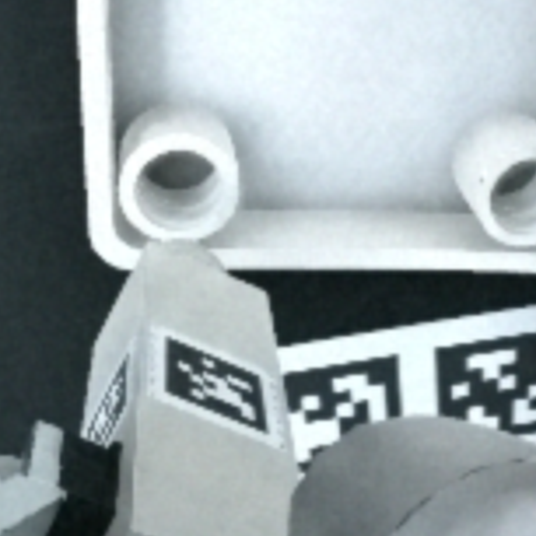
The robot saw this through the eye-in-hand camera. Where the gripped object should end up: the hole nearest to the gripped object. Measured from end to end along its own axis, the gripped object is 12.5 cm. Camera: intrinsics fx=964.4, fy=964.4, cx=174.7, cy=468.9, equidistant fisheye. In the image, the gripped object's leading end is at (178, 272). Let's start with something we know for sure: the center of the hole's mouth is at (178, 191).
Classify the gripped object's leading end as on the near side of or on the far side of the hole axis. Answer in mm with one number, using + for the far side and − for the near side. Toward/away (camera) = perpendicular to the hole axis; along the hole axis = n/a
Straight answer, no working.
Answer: 11.5
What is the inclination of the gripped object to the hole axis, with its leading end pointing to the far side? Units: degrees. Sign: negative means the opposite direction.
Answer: 5
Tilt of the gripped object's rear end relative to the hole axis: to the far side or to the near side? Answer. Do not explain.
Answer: Near side
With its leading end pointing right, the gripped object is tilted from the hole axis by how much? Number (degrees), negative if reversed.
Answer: 1
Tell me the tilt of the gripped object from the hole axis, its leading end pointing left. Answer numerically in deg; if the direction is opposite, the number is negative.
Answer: -1
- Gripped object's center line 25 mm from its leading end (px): (179, 317)
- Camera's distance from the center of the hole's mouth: 26.3 cm
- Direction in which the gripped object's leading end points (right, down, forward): [0.00, -0.59, 0.81]
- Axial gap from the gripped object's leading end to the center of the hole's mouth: 24.3 mm
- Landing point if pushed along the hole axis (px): (176, 229)
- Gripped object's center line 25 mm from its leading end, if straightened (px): (182, 325)
